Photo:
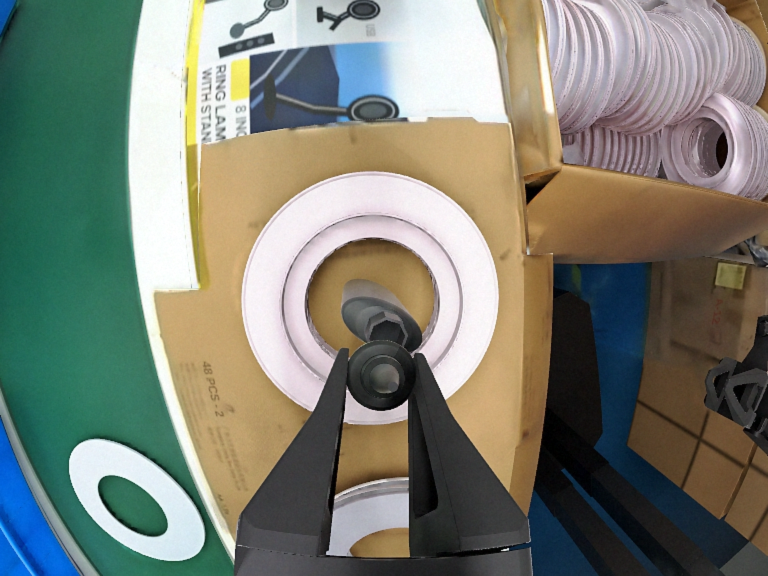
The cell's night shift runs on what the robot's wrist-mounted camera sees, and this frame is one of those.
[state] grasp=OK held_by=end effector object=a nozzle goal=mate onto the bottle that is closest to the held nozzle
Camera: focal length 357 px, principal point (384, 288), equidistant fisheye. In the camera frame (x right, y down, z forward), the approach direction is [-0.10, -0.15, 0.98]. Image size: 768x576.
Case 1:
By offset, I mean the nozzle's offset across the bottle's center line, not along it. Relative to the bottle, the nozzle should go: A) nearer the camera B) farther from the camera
A
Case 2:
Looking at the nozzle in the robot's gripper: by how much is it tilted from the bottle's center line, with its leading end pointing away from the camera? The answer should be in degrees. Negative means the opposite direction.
18
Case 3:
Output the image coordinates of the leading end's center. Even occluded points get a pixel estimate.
(378, 373)
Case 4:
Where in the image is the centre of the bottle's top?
(387, 337)
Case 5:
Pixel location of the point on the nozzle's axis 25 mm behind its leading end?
(384, 378)
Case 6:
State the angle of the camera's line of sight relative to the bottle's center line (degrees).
18
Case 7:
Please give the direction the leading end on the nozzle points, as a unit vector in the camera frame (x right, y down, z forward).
[-0.08, 0.17, 0.98]
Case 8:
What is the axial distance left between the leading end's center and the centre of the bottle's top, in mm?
37.5
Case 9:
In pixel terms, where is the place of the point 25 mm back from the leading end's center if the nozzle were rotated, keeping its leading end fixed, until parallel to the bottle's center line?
(385, 401)
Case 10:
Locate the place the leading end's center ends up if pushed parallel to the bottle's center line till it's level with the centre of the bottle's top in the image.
(372, 344)
